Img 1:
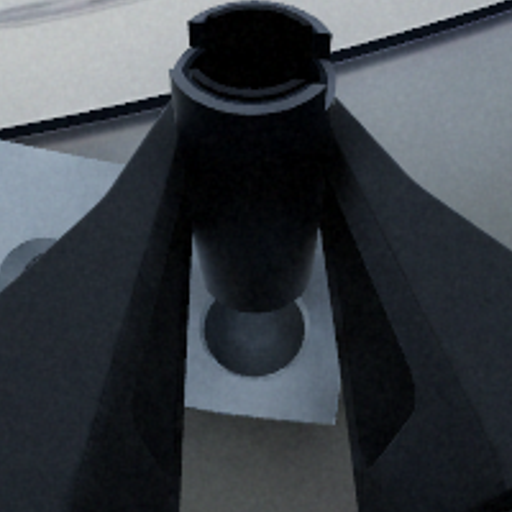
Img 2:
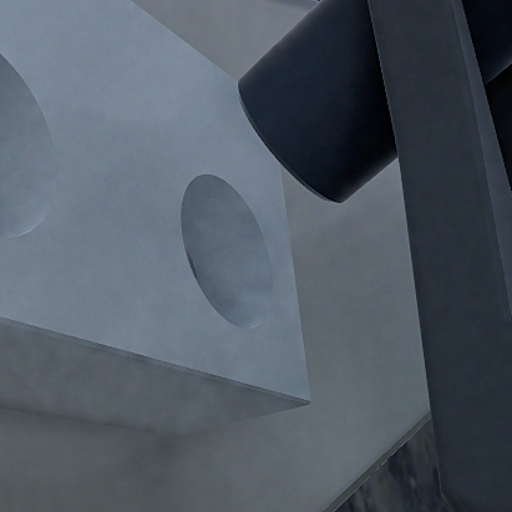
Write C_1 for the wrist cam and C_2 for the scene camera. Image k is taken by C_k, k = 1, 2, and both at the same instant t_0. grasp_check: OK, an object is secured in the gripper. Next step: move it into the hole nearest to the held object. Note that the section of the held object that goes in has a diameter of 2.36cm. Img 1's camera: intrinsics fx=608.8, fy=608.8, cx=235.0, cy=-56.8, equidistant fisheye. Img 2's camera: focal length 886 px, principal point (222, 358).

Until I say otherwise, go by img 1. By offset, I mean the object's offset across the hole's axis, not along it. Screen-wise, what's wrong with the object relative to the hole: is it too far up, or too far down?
It's too far up on the screen.
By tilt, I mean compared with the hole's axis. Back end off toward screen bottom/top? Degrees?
Toward screen top, 20°
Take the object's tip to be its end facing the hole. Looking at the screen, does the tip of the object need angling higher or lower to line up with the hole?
Higher
